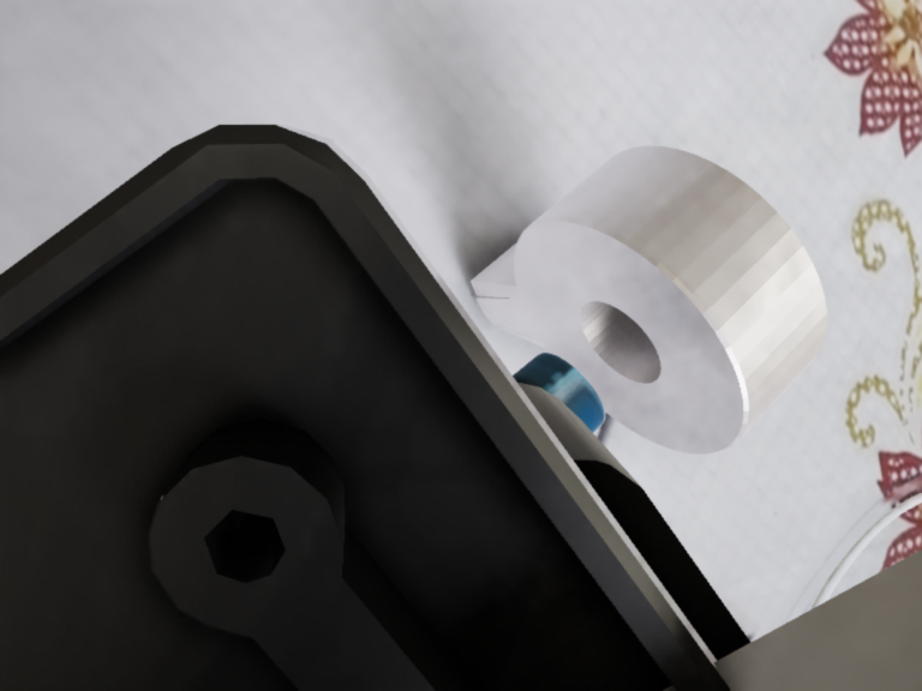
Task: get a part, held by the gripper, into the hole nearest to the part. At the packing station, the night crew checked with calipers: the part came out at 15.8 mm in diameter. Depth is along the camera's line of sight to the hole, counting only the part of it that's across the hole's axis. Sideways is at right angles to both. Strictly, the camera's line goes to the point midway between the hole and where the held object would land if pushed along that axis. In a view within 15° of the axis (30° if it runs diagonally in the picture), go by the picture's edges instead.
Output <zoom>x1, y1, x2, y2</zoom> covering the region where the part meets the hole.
<zoom>480, 210, 730, 460</zoom>
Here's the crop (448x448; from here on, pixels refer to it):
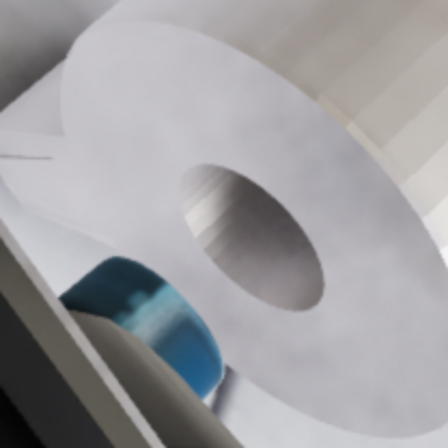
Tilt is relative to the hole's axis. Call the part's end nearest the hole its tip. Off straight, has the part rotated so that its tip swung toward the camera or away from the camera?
Toward the camera
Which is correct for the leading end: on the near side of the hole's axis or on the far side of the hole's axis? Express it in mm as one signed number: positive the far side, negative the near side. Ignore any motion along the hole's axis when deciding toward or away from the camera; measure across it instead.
-3
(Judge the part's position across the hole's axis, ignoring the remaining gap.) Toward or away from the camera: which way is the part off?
Toward the camera
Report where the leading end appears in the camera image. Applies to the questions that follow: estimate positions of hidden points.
[161, 321]
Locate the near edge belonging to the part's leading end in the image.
[186, 298]
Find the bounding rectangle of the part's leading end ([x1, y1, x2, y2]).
[100, 254, 226, 386]
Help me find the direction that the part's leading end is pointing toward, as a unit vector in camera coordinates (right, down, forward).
[0.72, -0.61, 0.33]
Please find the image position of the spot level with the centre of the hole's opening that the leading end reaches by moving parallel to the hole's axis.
[262, 226]
